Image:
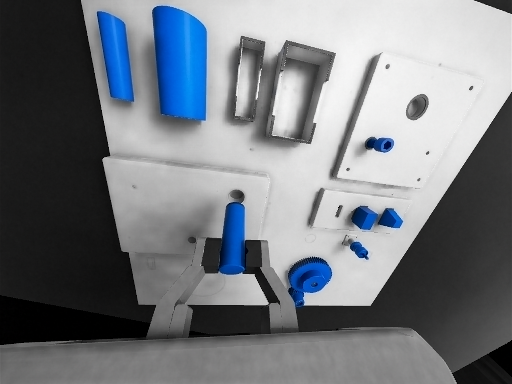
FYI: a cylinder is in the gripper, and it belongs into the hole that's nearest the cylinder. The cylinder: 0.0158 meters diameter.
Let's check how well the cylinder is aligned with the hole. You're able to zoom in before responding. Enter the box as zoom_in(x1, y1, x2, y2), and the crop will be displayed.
zoom_in(140, 110, 300, 270)
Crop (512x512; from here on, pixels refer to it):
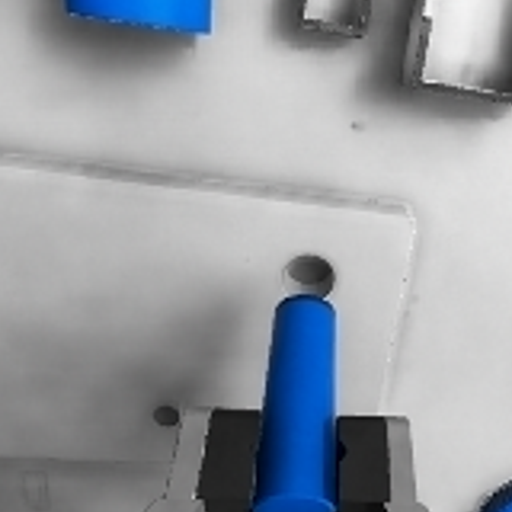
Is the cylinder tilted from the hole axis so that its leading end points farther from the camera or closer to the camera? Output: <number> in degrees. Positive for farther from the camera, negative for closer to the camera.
-21
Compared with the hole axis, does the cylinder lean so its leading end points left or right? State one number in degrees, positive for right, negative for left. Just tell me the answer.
0
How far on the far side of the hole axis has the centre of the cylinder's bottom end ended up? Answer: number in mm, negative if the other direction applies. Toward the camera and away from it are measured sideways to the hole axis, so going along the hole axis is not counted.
-4.8
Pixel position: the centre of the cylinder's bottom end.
[305, 313]
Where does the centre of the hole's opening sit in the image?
[308, 279]
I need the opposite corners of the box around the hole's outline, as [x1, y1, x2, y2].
[281, 255, 334, 302]
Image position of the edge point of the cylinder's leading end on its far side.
[304, 332]
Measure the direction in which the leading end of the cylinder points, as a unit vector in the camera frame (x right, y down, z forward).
[-0.05, -0.69, 0.72]
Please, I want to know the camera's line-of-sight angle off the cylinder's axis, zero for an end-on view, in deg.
50 degrees
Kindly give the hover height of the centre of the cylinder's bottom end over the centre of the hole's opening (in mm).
31.7 mm
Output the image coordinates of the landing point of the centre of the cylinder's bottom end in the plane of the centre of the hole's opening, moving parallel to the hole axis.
[308, 265]
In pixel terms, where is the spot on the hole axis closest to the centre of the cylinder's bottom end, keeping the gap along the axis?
[305, 329]
